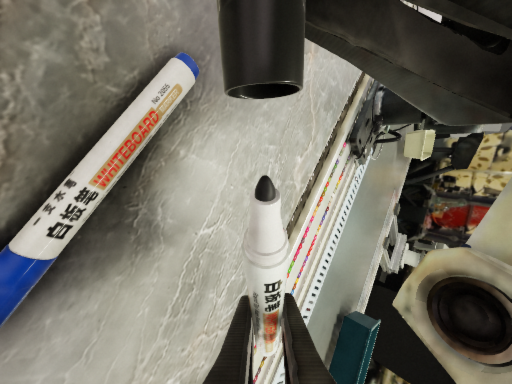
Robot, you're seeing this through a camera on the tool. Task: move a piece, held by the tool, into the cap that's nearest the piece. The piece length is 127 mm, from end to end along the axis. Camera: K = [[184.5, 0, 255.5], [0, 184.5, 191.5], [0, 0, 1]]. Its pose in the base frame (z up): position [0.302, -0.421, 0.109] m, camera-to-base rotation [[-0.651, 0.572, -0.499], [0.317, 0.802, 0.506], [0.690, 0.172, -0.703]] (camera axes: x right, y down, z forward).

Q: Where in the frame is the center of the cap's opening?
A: (263,92)

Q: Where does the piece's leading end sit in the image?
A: (265,175)

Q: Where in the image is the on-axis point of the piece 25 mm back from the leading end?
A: (265,248)

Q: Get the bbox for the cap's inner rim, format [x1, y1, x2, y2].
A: [229, 83, 298, 98]

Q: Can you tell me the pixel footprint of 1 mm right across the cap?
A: 5.5

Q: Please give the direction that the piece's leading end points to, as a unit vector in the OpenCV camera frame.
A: [-0.04, -0.78, -0.62]

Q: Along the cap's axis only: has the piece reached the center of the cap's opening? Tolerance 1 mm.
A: No

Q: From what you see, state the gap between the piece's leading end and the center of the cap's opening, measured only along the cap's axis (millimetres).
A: 15.3 mm

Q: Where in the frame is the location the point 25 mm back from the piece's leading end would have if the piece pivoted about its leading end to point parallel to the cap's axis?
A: (268,276)

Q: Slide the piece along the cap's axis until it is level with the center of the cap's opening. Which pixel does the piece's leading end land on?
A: (262,91)

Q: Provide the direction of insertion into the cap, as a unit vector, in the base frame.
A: [-0.36, -0.93, 0.02]

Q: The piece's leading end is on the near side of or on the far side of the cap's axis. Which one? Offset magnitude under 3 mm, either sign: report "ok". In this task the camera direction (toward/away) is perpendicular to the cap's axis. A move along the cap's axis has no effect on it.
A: ok

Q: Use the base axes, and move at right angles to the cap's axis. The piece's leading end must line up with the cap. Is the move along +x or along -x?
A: -x

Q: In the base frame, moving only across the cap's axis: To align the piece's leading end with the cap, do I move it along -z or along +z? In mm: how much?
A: -z, 0.5 mm

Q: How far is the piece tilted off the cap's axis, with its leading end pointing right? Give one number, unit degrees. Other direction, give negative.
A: 1

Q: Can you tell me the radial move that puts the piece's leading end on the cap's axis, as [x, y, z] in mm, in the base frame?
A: [-0.7, 0.2, -0.5]

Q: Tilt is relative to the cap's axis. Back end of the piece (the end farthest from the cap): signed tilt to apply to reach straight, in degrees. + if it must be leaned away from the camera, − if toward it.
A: -21°

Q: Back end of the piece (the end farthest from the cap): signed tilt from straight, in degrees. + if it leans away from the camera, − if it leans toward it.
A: 21°
